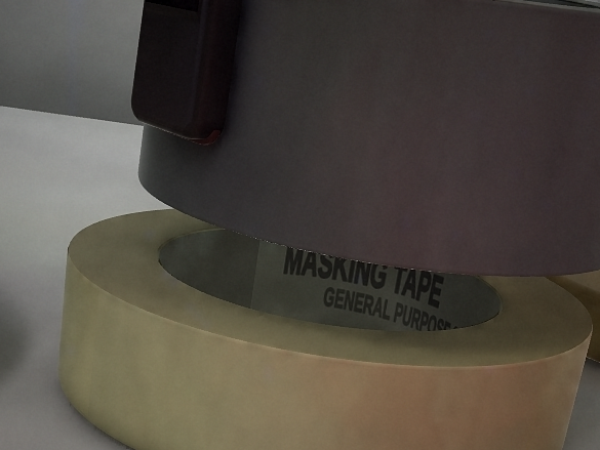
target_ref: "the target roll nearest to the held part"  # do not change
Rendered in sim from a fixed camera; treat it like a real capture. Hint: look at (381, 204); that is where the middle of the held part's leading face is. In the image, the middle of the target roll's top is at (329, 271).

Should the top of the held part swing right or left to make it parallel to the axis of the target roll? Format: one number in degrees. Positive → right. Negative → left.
-0.3
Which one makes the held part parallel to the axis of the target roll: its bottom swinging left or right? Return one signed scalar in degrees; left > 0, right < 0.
-0.3
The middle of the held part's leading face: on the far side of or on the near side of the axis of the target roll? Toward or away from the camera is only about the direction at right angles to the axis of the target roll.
Near side
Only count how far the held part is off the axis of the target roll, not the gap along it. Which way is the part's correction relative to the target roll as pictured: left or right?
Left
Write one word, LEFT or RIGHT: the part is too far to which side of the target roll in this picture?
RIGHT
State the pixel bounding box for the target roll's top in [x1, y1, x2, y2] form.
[68, 206, 594, 364]
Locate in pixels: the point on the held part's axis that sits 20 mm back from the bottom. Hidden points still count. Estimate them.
(396, 111)
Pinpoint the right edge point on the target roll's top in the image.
(592, 311)
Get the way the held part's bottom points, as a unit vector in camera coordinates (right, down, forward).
[-0.14, 0.96, 0.25]
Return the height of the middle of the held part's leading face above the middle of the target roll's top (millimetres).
17.3
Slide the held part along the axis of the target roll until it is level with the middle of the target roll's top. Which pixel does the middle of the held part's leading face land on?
(368, 282)
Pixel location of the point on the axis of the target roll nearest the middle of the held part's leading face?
(341, 194)
